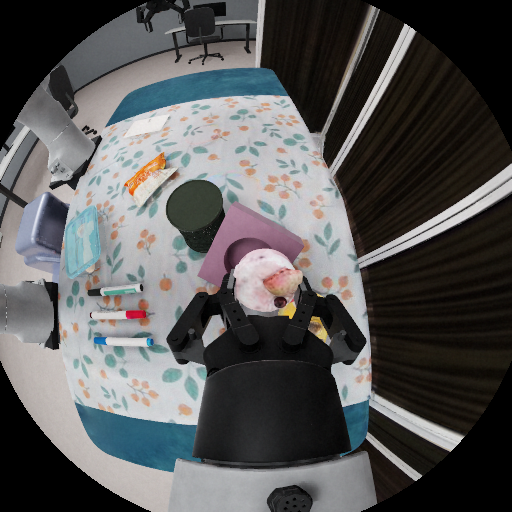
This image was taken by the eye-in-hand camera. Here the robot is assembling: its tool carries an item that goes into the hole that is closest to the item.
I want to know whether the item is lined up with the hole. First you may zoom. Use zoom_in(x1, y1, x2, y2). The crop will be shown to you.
zoom_in(170, 160, 340, 330)
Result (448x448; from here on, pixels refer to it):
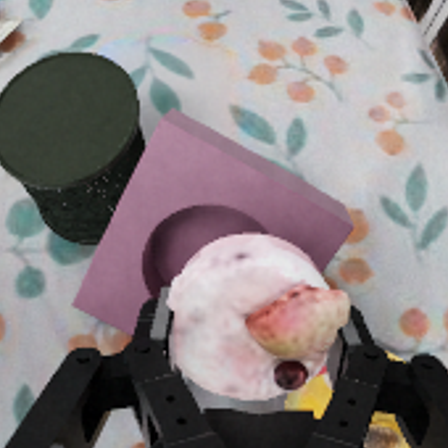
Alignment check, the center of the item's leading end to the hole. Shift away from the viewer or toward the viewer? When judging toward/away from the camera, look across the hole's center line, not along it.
Away
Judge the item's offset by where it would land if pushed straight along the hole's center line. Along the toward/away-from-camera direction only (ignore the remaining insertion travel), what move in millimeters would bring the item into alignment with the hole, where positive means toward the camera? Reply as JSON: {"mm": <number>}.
{"mm": -8}
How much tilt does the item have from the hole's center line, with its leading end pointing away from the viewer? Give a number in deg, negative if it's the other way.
-2
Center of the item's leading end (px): (250, 298)
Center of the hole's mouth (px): (211, 271)
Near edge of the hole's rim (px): (217, 204)
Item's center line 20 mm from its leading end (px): (250, 327)
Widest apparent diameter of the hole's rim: 141 px
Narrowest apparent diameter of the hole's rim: 124 px
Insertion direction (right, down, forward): [0.06, -0.43, 0.90]
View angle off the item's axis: 33 degrees
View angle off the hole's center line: 28 degrees
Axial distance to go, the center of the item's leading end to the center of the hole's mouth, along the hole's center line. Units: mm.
Hard to tell at this size: roughly 27 to 53 mm. A closer look would settle it.
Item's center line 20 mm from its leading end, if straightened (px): (249, 325)
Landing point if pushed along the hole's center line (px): (252, 261)
